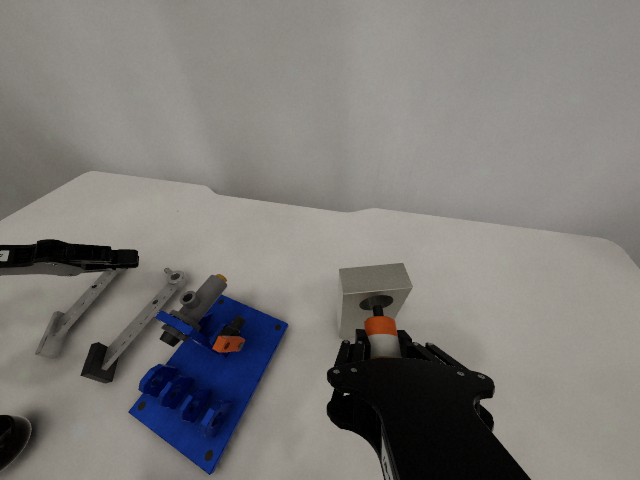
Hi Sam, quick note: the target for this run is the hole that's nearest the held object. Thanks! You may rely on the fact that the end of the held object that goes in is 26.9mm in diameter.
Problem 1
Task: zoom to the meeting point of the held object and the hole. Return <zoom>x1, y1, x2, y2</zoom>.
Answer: <zoom>320, 260, 420, 360</zoom>
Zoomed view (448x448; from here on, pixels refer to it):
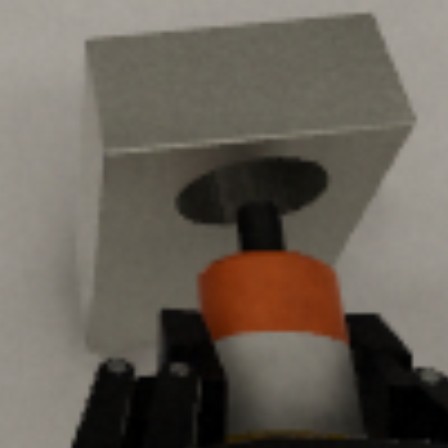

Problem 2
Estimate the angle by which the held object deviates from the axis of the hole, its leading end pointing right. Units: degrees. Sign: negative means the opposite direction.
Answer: 8

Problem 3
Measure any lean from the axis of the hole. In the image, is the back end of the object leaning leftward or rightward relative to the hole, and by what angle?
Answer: Leftward, 8°

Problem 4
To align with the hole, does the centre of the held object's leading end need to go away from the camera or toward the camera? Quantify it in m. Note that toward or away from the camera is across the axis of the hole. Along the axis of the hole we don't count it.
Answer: Hard to tell from this view: somewhere between 0.0050 m toward and 0.0050 m away. A closer look or another angle would help.

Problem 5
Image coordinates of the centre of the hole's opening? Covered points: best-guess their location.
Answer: [252, 193]

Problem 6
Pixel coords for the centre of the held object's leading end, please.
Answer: [257, 209]

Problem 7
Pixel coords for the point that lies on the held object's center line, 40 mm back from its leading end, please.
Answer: [284, 423]

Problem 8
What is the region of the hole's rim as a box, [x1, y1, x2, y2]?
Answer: [175, 157, 329, 225]

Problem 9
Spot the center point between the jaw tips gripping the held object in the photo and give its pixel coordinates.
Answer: [265, 348]

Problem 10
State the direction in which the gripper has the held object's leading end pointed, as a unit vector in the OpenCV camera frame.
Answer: [0.05, -0.77, 0.64]

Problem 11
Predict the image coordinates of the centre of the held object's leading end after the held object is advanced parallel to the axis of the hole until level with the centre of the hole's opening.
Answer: [251, 188]

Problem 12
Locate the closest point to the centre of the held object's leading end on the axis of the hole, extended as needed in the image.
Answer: [257, 214]
